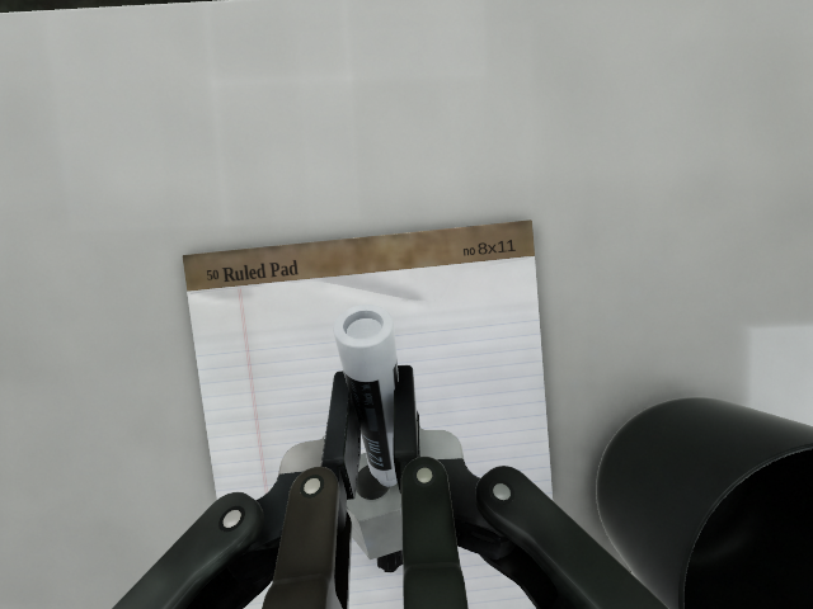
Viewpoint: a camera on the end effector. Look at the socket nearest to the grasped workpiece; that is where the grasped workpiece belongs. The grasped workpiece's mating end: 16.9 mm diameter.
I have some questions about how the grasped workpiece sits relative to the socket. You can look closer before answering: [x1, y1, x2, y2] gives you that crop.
[310, 360, 500, 550]
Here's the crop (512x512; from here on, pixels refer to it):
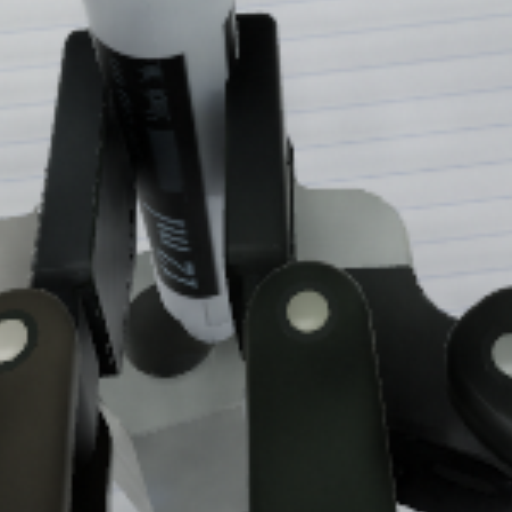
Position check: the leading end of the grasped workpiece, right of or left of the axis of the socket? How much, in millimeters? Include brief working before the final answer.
Leading end at [212, 307], socket at [169, 326]
Gap along the axis ≈ 3.5 mm
Pushed straight in, it lands at [214, 317]
Its miss has a component of 46.1 px right
Scale that way ≈ 5.56 px/mm
Offset = 46.1 / 5.56 = 8.3 mm
=> Right, 8.3 mm
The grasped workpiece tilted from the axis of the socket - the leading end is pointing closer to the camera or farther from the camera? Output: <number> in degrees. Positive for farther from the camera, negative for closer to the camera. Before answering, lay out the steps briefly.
Leading end at [212, 307]
50 mm back along its center line: [188, 163]
If it were straight, that would be at [182, 124]
The difference has a component of 37.4 px closer to the camera
At about 5.47 px/mm, that's 37.4 / 5.47 = 6.8 mm
Its tail end leans asin(6.8 / 50) = 8° that way, so its leading end points farther from the camera
=> 8
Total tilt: 8°
